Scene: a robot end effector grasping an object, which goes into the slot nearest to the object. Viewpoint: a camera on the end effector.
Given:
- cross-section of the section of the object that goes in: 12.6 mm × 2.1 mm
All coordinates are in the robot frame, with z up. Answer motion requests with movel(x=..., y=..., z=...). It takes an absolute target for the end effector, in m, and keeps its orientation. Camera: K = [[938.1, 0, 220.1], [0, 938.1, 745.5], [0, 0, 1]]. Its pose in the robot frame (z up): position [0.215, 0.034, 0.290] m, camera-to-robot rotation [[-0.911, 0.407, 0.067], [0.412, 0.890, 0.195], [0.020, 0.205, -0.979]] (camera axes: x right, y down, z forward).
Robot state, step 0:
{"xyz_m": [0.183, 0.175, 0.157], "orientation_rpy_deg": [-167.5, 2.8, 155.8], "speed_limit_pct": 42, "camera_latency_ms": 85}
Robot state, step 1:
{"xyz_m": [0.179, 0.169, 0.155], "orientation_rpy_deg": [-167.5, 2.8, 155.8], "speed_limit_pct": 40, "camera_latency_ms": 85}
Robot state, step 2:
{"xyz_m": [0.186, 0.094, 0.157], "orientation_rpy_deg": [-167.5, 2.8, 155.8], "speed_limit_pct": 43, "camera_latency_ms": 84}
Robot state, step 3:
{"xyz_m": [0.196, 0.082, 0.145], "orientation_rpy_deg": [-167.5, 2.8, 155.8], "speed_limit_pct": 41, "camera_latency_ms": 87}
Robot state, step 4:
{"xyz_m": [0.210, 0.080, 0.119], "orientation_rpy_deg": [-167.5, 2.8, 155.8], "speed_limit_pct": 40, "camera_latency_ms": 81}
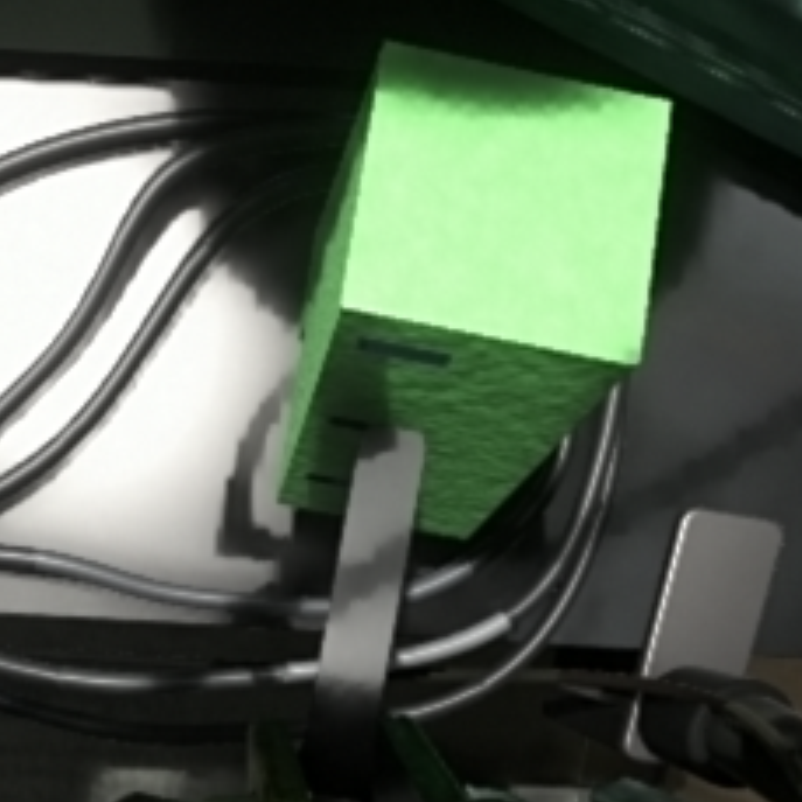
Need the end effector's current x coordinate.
0.210 m
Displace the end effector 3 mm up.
movel(x=0.210, y=0.080, z=0.122)
